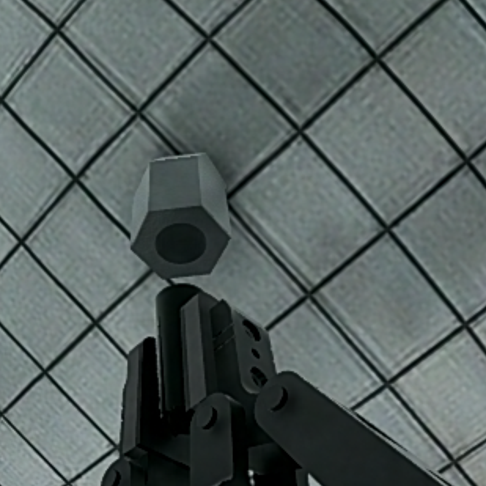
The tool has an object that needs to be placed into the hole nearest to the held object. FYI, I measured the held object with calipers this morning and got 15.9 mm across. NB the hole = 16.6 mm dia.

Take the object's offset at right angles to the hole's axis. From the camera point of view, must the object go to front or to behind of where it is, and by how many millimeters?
To front, 2.3 mm

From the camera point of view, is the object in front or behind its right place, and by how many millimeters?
Behind, 2.3 mm

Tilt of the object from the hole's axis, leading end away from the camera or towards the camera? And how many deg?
Towards, 1 degree
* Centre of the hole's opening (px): (180, 244)
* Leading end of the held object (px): (181, 302)
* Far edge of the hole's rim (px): (181, 264)
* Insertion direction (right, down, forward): [-0.01, -0.69, 0.73]
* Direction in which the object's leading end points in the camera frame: [-0.04, -0.69, 0.72]
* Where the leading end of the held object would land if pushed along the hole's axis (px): (179, 249)
